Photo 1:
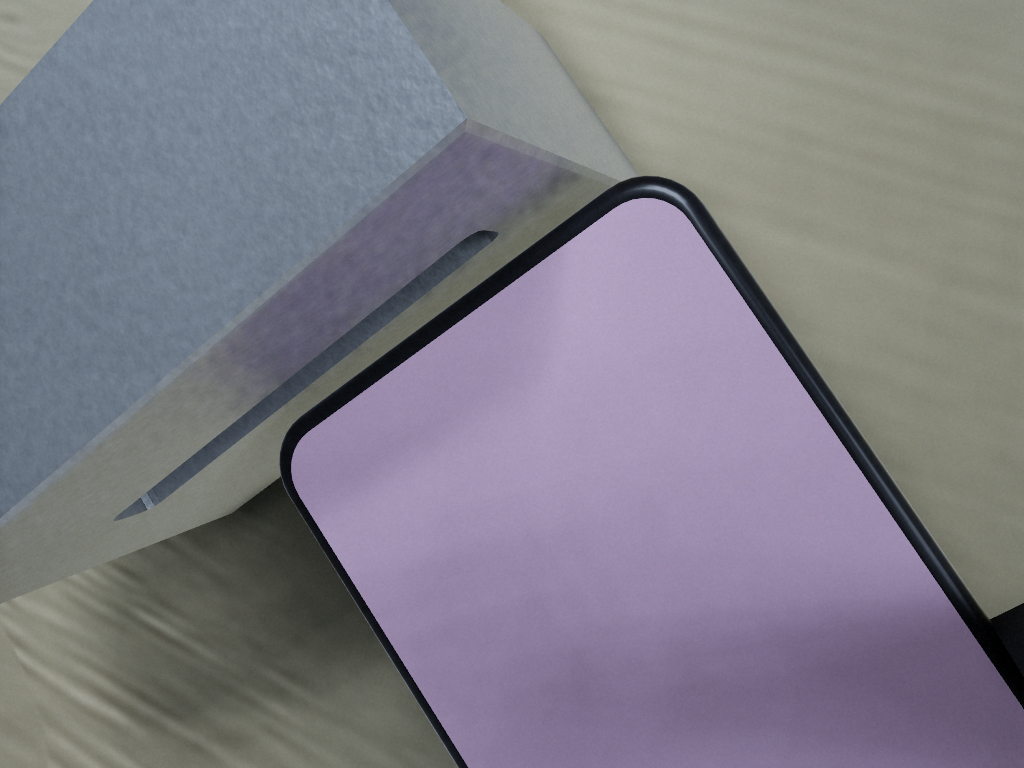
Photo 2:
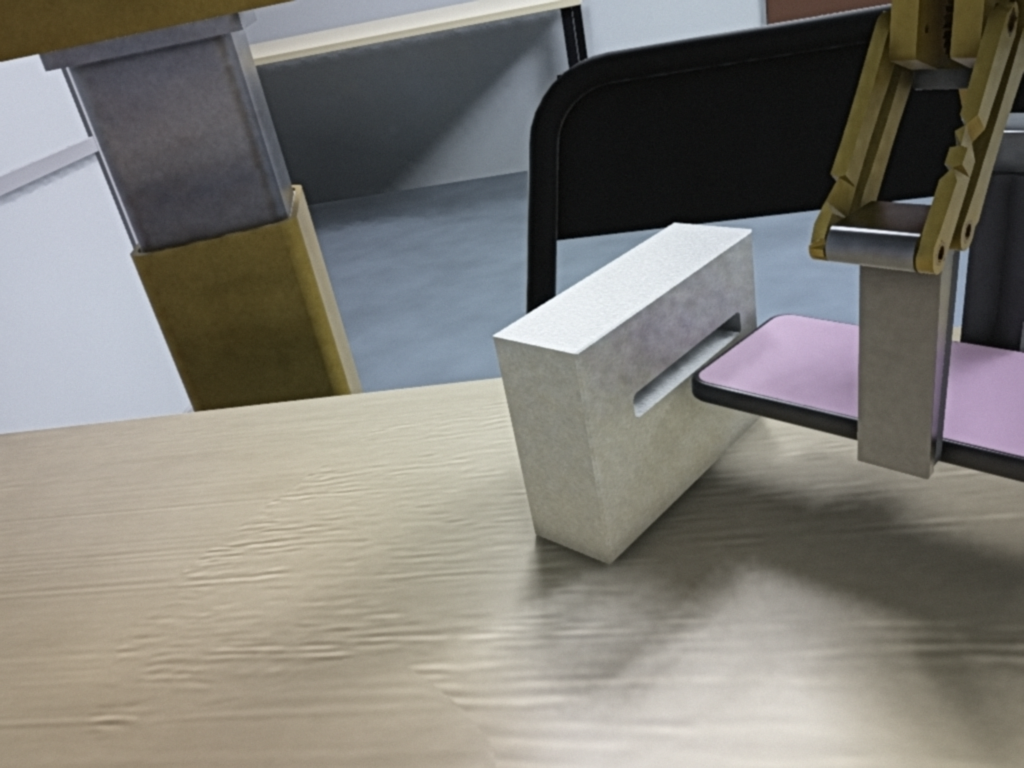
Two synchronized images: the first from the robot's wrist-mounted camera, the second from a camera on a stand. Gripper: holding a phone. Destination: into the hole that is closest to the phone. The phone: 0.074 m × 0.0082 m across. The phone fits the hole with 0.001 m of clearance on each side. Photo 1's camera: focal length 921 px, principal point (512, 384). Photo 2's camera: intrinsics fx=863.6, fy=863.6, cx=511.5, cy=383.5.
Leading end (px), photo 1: (450, 308)
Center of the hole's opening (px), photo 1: (292, 387)
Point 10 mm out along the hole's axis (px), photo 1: (328, 445)
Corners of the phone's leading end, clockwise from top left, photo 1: (272, 433), (636, 164), (645, 171), (298, 426)
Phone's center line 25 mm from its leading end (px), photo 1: (546, 455)
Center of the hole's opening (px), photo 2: (691, 361)
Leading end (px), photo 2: (732, 351)
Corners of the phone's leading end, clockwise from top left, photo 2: (687, 375), (772, 313), (772, 330), (688, 394)
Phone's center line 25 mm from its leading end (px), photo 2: (791, 363)
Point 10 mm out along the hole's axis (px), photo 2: (714, 366)
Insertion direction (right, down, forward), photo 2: [-0.73, -0.19, 0.66]
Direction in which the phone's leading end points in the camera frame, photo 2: [-0.73, -0.21, 0.66]
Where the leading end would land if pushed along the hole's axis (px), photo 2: (725, 350)
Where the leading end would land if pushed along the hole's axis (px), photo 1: (437, 288)

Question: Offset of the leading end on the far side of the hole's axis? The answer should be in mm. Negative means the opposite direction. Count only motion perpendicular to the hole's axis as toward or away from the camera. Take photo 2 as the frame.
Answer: 25

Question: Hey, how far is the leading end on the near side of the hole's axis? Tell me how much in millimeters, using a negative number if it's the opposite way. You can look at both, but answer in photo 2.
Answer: -25

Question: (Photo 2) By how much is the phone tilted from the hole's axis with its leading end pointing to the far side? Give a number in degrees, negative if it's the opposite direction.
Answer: 0

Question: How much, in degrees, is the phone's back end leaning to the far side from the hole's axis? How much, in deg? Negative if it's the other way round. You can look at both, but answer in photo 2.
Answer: 0

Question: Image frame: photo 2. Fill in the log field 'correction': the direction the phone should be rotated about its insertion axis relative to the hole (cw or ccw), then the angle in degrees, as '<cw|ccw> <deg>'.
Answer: ccw 3

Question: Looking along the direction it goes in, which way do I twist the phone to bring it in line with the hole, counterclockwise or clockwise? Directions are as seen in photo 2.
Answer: Twist it 3° counterclockwise.

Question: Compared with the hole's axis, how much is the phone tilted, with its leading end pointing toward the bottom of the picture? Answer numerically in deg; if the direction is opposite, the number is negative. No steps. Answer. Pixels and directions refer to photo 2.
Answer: -1

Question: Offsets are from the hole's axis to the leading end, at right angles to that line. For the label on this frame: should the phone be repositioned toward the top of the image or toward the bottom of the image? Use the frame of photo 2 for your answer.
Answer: Bottom

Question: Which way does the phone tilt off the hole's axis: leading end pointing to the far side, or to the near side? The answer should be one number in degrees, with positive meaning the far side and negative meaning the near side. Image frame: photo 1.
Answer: -1
